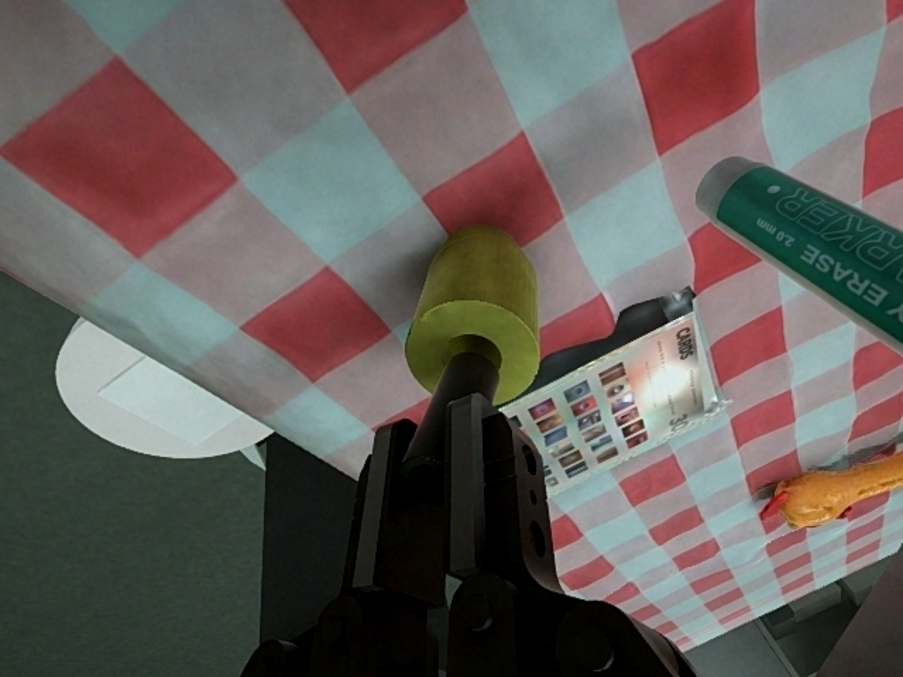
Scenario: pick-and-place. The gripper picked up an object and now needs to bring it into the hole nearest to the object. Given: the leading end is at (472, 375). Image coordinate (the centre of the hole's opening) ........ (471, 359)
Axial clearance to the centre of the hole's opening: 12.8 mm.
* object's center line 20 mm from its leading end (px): (455, 417)
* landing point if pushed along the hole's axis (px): (476, 349)
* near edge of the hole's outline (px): (474, 334)

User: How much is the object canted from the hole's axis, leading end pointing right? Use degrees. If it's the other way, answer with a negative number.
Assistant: 8
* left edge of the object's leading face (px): (444, 369)

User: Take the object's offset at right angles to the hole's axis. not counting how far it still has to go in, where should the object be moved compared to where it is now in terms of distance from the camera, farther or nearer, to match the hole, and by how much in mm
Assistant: farther, 4.1 mm
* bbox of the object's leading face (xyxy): [444, 351, 500, 399]
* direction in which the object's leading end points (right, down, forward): [0.25, -0.45, 0.86]

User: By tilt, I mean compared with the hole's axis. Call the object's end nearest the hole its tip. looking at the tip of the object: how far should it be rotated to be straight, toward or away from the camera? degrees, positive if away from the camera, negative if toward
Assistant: -7°

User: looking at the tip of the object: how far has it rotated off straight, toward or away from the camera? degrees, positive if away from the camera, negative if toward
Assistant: +7°
